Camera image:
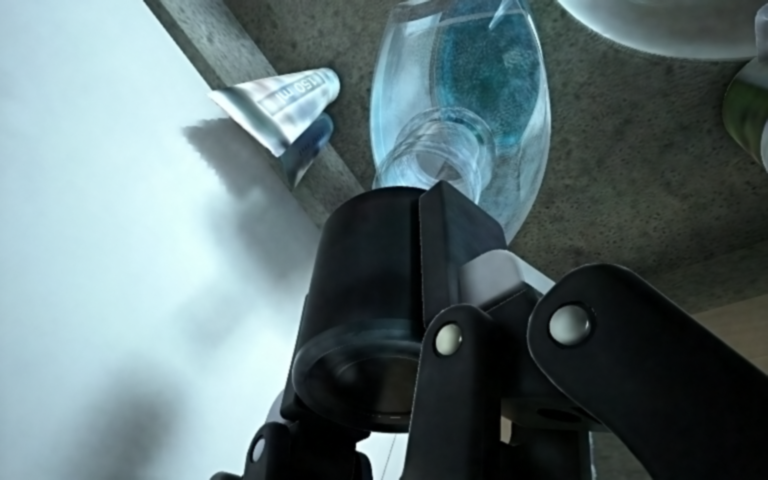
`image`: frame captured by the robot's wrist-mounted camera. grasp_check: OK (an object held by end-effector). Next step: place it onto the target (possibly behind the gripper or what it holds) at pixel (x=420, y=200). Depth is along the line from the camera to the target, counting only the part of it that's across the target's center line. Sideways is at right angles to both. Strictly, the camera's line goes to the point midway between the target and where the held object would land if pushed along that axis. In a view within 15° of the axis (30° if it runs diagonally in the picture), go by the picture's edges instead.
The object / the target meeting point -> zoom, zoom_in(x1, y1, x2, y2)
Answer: zoom_in(230, 80, 620, 470)
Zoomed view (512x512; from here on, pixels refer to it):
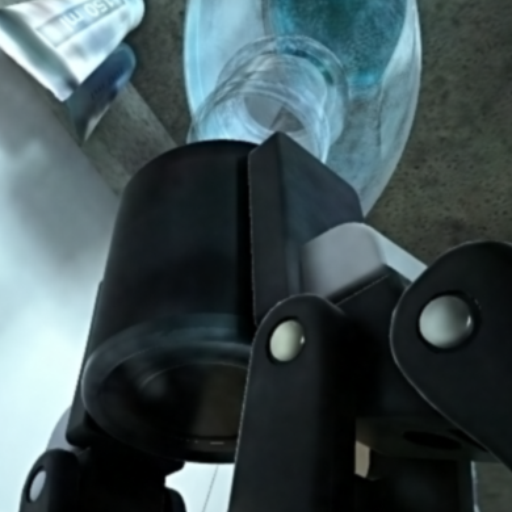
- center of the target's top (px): x=250, y=158
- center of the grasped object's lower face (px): x=219, y=220
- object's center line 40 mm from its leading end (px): x=210, y=396
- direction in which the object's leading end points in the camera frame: [0.06, -0.67, 0.74]
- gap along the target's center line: 30.0 mm
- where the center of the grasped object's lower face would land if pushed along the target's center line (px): x=251, y=161
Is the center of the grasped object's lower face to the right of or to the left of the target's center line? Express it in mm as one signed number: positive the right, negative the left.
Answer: +0.5
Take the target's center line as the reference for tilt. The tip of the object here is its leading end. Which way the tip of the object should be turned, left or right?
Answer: It should be turned to the right.
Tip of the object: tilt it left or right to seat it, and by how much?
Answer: Right by 17°
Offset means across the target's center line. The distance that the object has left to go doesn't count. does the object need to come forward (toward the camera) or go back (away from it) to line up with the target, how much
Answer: forward, 0.8 mm
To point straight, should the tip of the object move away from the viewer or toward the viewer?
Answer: away
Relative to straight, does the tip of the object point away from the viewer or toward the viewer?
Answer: toward
